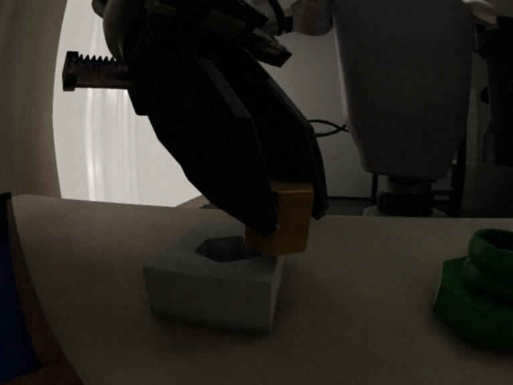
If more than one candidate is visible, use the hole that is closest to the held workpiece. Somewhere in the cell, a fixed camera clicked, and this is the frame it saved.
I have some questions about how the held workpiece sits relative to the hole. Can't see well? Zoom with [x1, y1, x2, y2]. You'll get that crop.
[190, 90, 440, 340]
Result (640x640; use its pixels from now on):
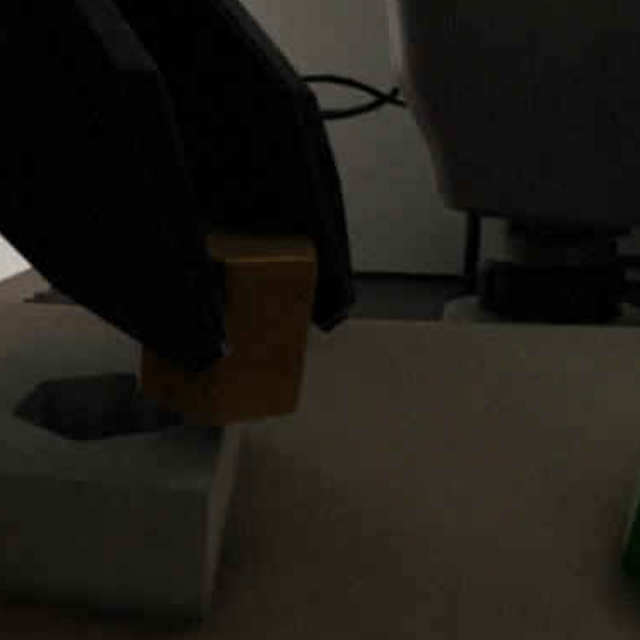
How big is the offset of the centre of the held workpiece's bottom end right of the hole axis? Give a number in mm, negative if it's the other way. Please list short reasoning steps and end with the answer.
Leading end at [221, 388], hole at [103, 402]
Gap along the axis ≈ 3.4 mm
Pushed straight in, it lands at [220, 411]
Its miss has a component of 117.6 px right
Scale that way ≈ 7.47 px/mm
Offset = 117.6 / 7.47 = 15.7 mm
Final answer: 15.7
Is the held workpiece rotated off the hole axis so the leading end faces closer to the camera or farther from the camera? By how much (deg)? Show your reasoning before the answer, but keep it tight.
If it were straight, the held workpiece would be seen about 69° from end-on
It's seen about 65° from end-on
Its top leans 69 - 65 = 4° closer to the camera, so its leading end points farther from the camera
Final answer: farther, 4°
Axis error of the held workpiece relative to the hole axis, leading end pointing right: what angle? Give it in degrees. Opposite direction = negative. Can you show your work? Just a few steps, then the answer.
Leading end at [221, 388]
20 mm back along its center line: [235, 237]
If it were straight, that would be at [223, 235]
The difference has a component of 10.7 px right
At about 8.12 px/mm, that's 10.7 / 8.12 = 1.3 mm
Its top leans asin(1.3 / 20) = 4° that way, so its leading end points left
Final answer: -4
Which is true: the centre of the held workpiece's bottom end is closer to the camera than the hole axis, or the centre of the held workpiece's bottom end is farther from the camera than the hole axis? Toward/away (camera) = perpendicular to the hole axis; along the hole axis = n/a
closer
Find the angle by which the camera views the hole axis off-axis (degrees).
68°
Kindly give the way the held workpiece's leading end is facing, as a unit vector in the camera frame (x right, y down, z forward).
[-0.06, 0.97, 0.25]
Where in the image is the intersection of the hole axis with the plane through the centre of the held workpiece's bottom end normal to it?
[102, 379]
